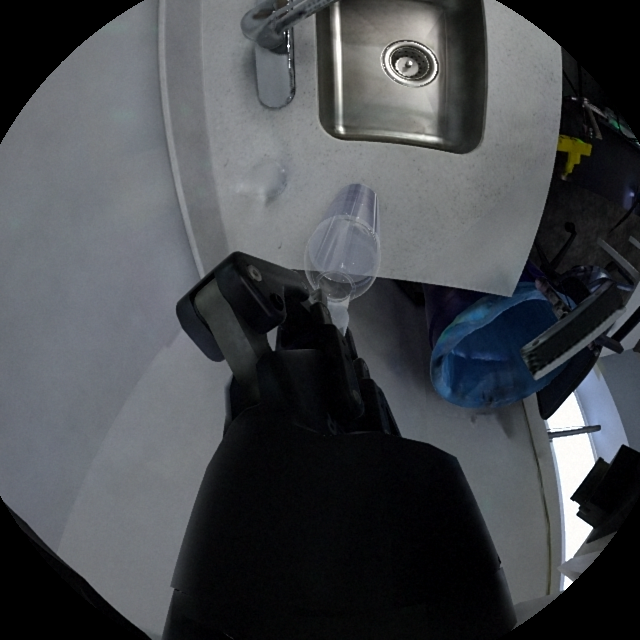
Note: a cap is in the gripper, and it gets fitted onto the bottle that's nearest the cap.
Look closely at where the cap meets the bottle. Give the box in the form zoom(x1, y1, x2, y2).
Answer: zoom(280, 250, 390, 360)
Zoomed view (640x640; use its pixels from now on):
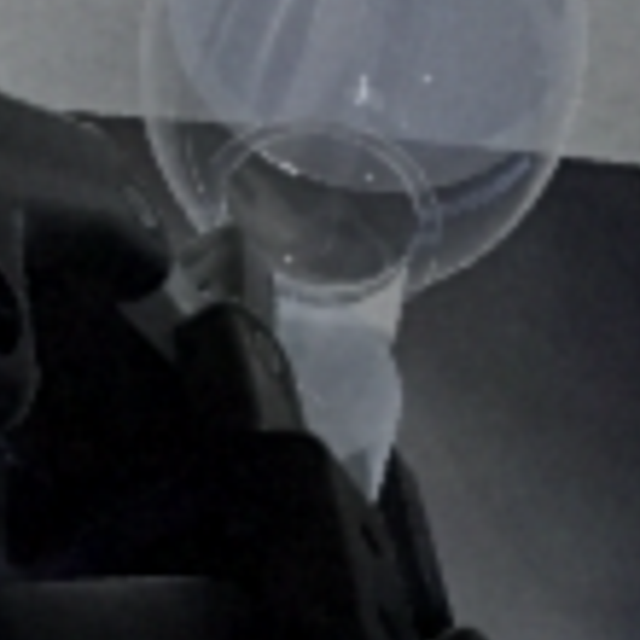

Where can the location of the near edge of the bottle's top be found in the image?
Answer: (343, 128)

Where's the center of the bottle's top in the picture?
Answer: (316, 230)

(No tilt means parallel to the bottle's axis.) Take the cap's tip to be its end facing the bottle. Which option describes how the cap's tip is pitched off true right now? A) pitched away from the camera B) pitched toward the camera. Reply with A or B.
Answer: A

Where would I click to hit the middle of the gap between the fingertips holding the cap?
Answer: (260, 387)
